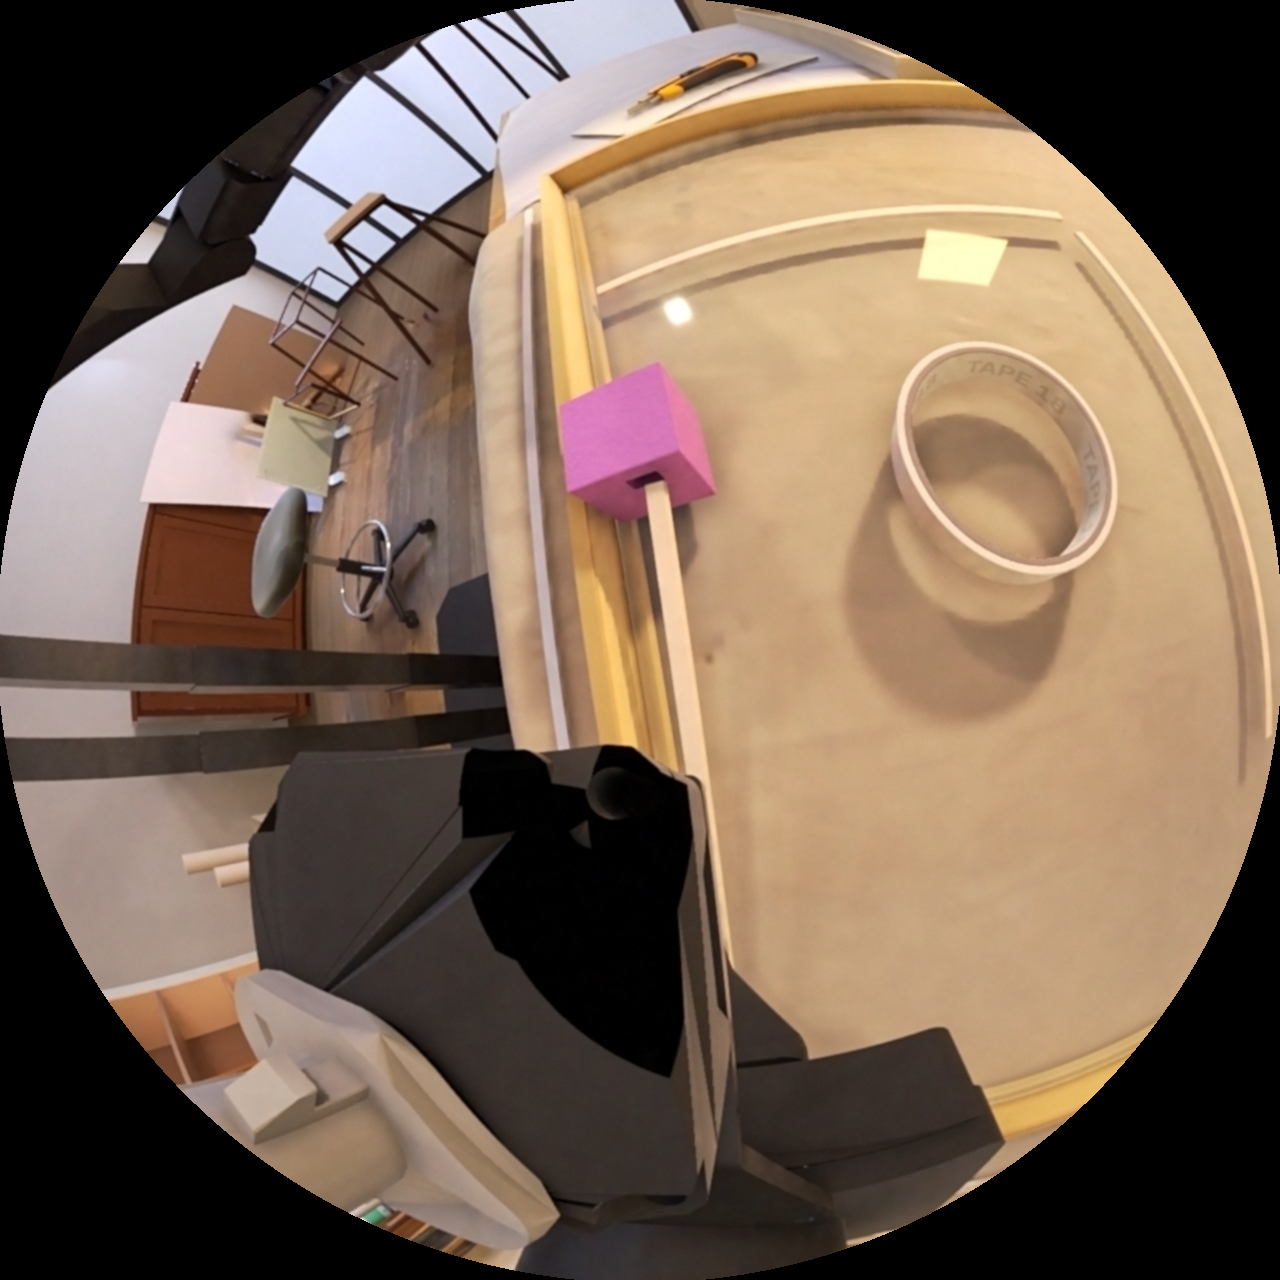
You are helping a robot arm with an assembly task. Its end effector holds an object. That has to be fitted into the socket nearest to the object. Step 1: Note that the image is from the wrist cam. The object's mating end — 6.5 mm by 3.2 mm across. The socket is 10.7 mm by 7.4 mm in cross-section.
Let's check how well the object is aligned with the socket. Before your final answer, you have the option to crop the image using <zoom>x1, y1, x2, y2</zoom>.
<zoom>590, 410, 750, 570</zoom>
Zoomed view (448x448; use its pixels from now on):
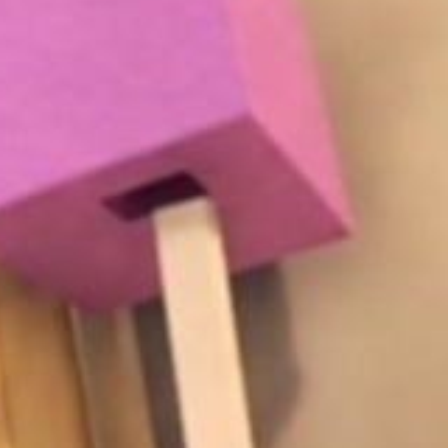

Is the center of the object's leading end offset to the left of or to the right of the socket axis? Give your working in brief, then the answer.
Leading end at (183, 207), socket at (155, 197)
Gap along the axis ≈ 4.2 mm
Pushed straight in, it lands at (177, 173)
Its miss has a component of 26.2 px to the right
Scale that way ≈ 9.32 px/mm
Offset = 26.2 / 9.32 = 2.8 mm
Answer: right

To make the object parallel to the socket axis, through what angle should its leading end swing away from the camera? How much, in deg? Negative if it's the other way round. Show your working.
If it were straight, the object would be seen about 64° from end-on
It's seen about 70° from end-on
Its tail end leans 70 - 64 = 6° further from the camera, so its leading end points nearer to the camera
Answer: 6

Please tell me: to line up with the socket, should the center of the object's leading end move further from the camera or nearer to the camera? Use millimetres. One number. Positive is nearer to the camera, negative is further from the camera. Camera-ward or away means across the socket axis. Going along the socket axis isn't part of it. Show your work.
Leading end at (183, 207), socket at (155, 197)
Gap along the axis ≈ 4.2 mm
Pushed straight in, it lands at (177, 173)
Its miss has a component of 20.2 px nearer to the camera
Scale that way ≈ 4.24 px/mm
Offset = 20.2 / 4.24 = 4.8 mm
Answer: -4.8

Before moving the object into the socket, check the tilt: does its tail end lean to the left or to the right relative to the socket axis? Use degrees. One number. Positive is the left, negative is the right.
0

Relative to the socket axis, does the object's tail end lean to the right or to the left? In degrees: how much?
0 degrees
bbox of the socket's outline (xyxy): [96, 169, 212, 223]
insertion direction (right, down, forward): [-0.15, -0.98, 0.12]
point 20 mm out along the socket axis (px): (184, 365)
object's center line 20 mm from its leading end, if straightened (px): (215, 384)
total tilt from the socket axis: 7 degrees
